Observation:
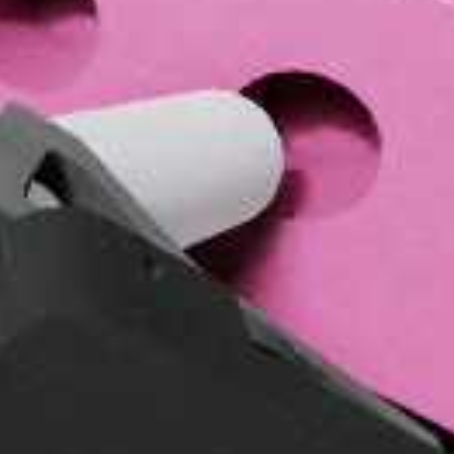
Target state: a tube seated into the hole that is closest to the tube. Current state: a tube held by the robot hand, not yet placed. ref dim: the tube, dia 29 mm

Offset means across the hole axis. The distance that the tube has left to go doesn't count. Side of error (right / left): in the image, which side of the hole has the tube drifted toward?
Left

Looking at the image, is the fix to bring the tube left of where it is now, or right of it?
The fix is to bring it right.

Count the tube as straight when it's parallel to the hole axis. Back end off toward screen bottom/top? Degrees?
Toward screen top, 13°

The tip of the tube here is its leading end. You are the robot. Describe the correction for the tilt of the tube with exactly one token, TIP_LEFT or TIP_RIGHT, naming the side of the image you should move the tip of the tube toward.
TIP_LEFT

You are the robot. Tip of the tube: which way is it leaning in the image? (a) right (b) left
a

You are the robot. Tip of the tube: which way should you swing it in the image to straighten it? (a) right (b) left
b
